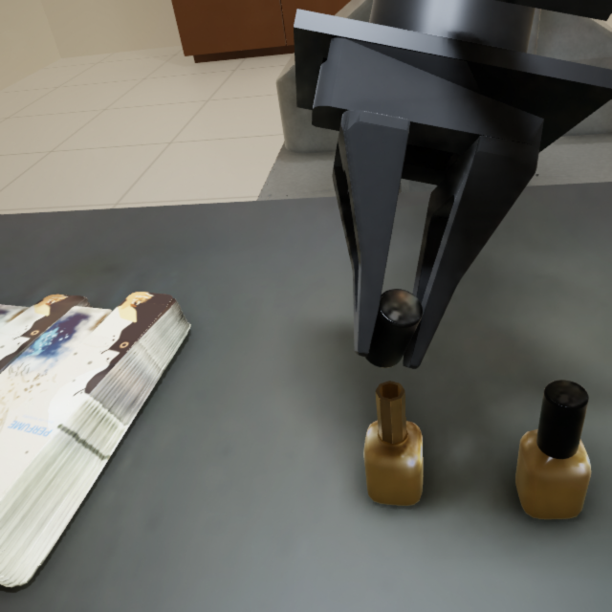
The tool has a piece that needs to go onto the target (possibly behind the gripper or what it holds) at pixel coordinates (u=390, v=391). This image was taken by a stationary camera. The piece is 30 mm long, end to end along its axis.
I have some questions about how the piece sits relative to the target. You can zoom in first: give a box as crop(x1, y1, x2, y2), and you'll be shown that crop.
crop(280, 250, 500, 470)
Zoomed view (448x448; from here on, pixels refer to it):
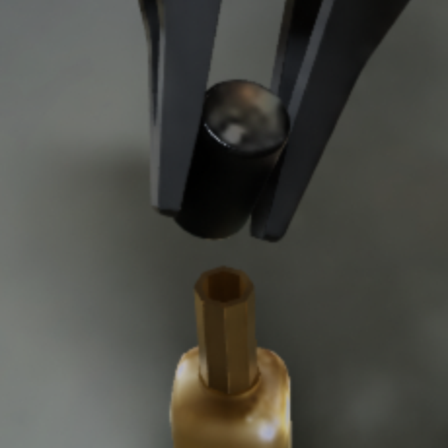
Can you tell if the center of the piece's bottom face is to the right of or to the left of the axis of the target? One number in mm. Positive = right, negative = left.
-2.2
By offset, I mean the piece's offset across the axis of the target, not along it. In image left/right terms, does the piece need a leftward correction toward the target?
No
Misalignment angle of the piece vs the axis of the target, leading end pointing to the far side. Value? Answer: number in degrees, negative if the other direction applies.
19
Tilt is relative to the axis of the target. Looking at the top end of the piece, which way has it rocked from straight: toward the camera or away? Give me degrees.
Toward the camera, 19°
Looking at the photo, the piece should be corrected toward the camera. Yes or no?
No
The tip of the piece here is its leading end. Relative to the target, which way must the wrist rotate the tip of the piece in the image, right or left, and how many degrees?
Right, 14 degrees
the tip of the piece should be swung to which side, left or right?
right
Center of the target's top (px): (224, 286)
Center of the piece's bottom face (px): (207, 204)
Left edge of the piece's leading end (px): (165, 201)
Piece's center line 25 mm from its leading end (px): (238, 130)
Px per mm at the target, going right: 5.1
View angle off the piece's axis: 33°
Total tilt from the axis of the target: 24°
